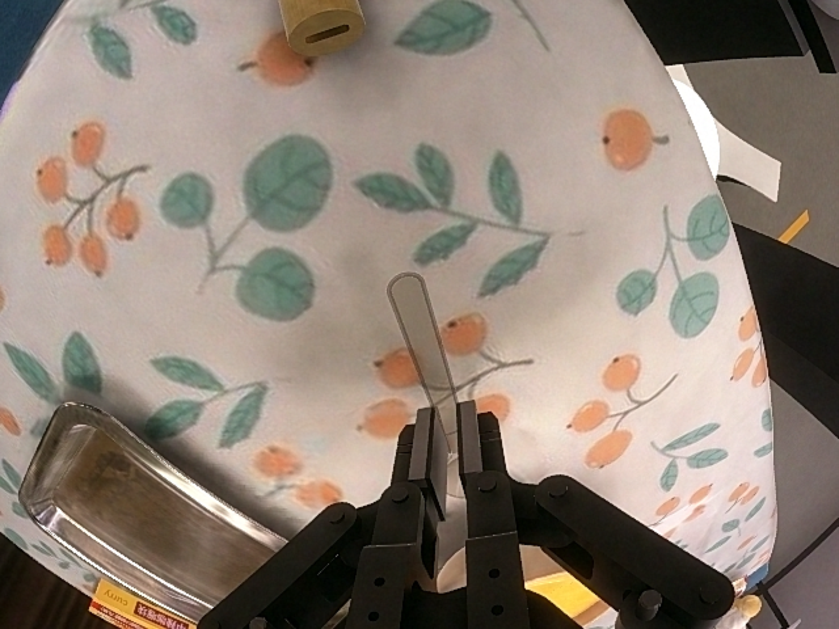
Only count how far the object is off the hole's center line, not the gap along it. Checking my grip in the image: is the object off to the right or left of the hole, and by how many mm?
Right, 1 mm

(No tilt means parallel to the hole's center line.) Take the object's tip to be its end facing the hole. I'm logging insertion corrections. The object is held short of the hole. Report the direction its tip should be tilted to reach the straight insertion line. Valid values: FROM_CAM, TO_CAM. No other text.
FROM_CAM

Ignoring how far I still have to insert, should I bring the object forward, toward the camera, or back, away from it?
I should bring it forward.

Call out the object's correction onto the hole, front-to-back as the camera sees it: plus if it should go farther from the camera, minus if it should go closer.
-7 mm

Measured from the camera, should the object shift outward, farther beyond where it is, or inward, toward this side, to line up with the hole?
Inward
